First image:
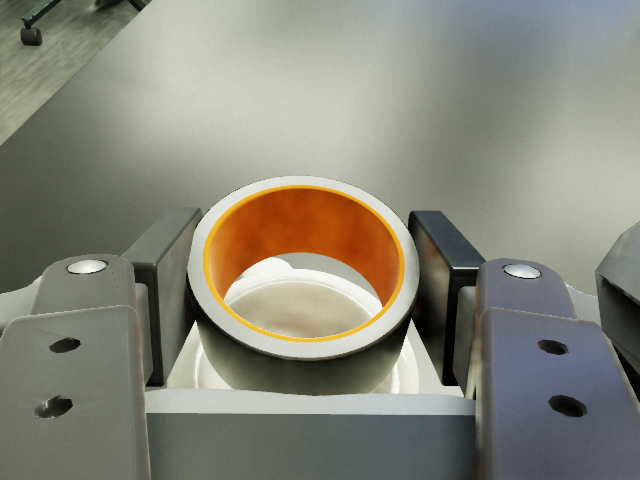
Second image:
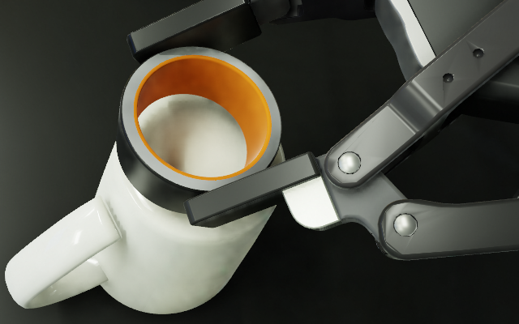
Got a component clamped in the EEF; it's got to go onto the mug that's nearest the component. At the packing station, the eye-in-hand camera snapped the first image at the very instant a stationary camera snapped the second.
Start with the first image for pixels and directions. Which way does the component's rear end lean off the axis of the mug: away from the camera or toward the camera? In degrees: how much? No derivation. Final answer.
0°

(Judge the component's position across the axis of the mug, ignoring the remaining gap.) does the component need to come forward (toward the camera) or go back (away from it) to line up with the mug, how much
forward, 7 mm
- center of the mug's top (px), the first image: (295, 363)
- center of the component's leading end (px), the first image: (302, 316)
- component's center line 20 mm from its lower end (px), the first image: (308, 263)
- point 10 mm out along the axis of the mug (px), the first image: (297, 342)
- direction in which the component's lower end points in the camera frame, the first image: [-0.08, 0.65, 0.76]
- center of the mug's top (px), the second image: (206, 155)
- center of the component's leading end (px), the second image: (190, 145)
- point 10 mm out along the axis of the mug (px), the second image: (212, 143)
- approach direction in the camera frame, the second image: [-0.30, 0.39, 0.87]
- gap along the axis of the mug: 9 mm
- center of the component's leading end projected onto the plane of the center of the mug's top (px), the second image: (185, 156)
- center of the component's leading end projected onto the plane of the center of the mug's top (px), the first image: (301, 337)
